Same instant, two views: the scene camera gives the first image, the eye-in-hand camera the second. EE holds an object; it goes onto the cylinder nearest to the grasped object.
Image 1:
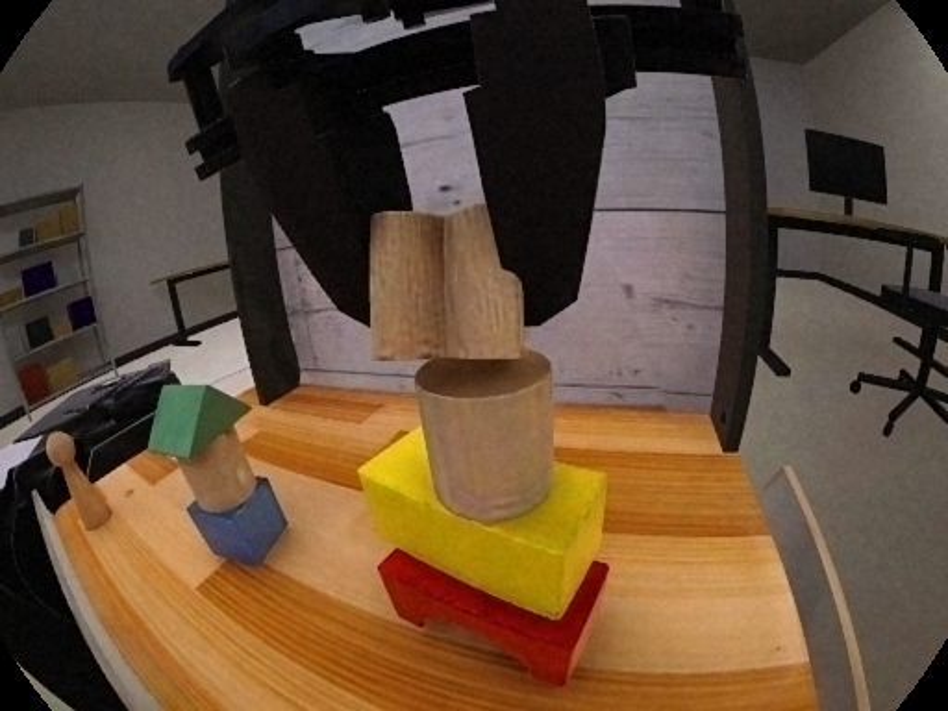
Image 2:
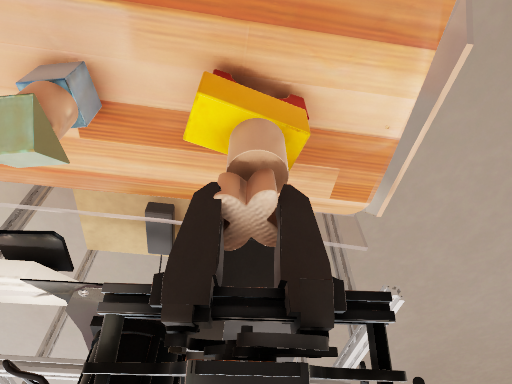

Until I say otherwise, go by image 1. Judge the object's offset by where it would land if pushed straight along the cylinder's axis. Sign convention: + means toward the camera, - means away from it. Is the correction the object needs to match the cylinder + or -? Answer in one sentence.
The correction is -.
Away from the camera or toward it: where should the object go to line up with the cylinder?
Away from it
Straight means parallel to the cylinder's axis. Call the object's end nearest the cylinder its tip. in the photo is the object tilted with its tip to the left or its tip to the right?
left
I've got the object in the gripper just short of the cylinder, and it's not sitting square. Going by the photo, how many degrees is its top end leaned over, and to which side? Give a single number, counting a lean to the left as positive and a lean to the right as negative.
-5°
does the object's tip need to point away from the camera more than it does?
yes
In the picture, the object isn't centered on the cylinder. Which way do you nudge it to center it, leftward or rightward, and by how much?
Rightward, 5.2 mm
